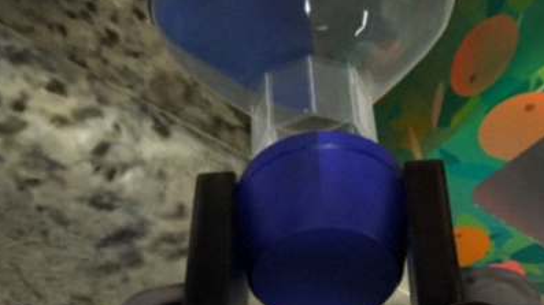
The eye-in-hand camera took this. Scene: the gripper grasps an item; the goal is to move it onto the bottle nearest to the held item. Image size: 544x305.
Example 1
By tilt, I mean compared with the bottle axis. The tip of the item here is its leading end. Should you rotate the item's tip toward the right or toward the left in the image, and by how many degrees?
Toward the left, 2°

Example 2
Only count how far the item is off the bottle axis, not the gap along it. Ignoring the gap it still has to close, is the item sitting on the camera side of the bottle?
Yes

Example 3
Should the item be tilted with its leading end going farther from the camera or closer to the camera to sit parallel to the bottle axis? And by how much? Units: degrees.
4 degrees closer

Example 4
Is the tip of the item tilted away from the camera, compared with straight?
Yes

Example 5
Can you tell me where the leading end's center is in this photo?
(321,192)

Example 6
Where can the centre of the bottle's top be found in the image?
(315,156)

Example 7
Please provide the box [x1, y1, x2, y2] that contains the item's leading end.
[236, 127, 406, 250]

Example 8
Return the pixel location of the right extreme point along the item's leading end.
(407,186)

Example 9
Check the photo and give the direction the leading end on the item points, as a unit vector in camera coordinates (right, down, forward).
[0.02, -0.71, 0.71]

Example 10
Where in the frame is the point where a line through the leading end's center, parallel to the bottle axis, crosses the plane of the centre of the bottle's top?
(315,121)
